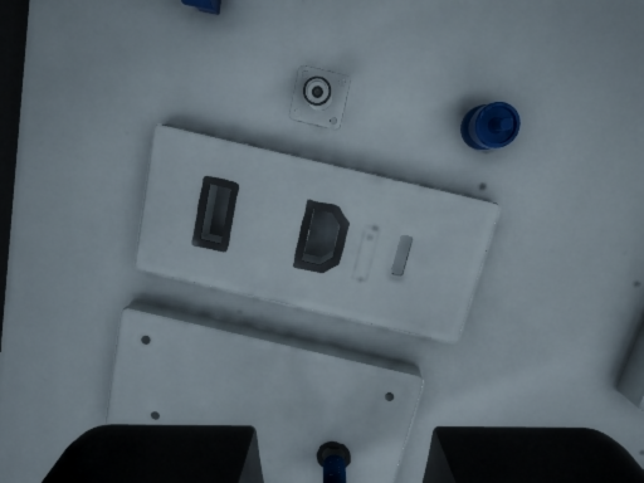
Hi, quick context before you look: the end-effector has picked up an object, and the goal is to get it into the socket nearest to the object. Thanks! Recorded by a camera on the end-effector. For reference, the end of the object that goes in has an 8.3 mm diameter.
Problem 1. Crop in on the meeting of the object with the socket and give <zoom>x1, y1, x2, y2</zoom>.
<zoom>270, 353, 400, 483</zoom>
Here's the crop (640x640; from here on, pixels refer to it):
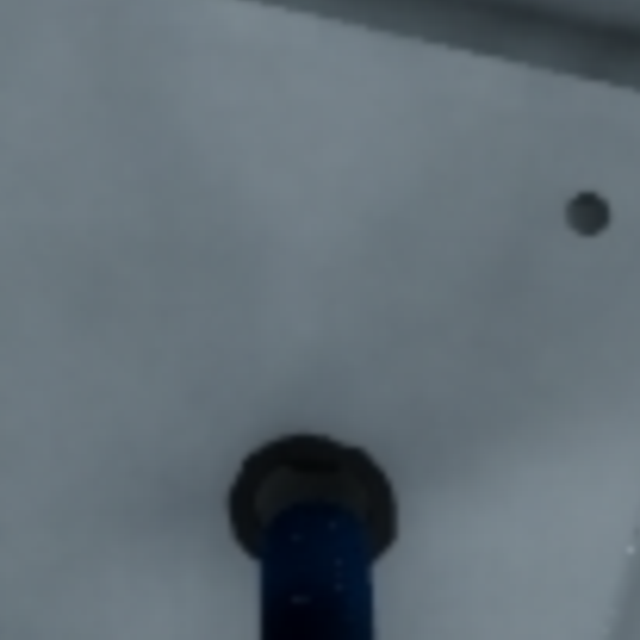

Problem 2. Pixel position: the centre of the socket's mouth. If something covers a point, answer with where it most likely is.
(312, 509)

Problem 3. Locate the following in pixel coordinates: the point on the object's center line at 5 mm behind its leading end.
(315, 590)

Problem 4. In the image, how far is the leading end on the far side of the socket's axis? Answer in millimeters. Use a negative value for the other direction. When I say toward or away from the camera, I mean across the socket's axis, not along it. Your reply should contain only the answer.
+2.0

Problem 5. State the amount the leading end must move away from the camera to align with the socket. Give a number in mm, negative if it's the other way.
-2.0

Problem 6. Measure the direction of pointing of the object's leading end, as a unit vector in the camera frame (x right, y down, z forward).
[0.02, -0.18, 0.98]

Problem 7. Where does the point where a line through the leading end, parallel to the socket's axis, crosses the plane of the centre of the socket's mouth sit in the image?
(314, 532)

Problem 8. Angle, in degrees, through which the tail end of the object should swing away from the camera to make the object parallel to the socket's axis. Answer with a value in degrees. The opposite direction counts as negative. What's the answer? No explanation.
+1

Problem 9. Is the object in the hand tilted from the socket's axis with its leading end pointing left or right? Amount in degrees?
left, 1°

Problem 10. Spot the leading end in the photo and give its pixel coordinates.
(314, 543)

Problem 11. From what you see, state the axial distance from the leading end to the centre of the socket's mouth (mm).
1.2 mm
